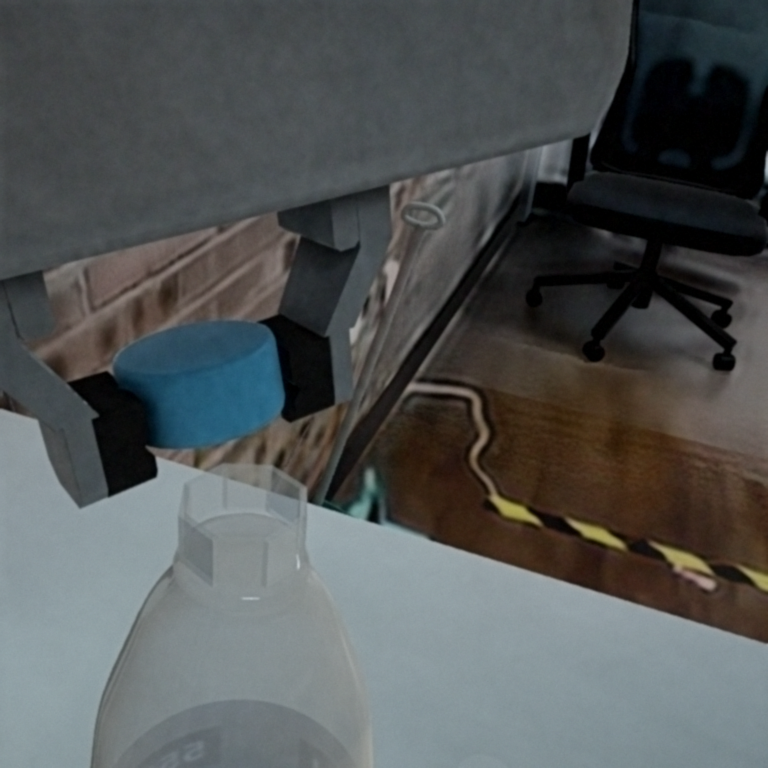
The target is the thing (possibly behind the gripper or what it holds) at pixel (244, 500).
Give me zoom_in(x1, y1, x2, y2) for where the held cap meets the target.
zoom_in(60, 260, 400, 600)
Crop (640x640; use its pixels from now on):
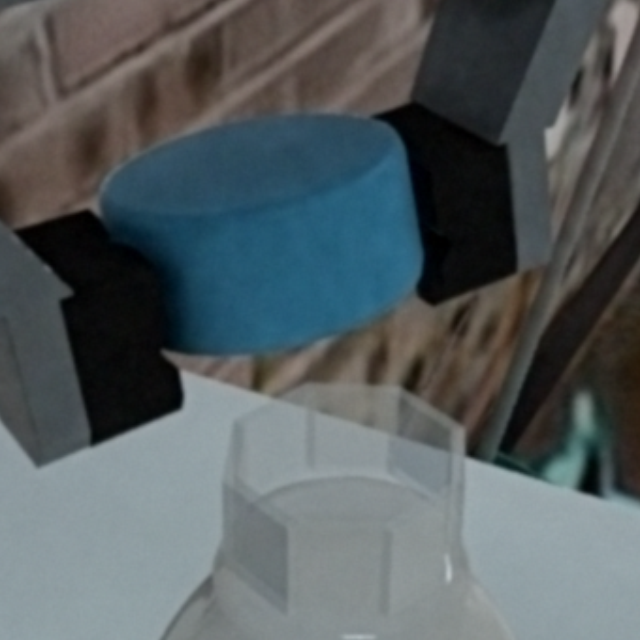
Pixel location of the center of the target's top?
[346, 452]
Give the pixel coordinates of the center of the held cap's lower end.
[279, 292]
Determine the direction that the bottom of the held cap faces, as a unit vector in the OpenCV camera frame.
[0.11, 0.92, 0.39]
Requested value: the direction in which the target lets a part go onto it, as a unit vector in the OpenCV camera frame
[-0.11, 0.86, 0.49]
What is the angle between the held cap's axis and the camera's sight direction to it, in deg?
67.2°
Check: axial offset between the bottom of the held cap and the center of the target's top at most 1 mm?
no
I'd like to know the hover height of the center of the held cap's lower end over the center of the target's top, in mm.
10.4 mm
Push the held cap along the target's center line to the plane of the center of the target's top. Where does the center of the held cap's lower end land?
[278, 373]
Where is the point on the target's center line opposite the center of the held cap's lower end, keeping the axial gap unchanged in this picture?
[349, 369]
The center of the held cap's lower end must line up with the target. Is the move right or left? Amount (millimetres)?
right, 7.2 mm
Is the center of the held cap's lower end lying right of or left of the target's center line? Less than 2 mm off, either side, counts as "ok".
left
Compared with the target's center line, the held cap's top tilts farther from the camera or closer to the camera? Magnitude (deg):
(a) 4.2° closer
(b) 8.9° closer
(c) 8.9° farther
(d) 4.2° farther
c
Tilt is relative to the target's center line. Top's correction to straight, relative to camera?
8.9° toward the camera.
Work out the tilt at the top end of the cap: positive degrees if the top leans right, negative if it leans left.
-11.5°
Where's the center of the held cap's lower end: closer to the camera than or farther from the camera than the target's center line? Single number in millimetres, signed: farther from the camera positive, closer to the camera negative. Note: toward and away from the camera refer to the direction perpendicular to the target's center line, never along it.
13.8
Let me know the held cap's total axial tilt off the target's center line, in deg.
14.5°
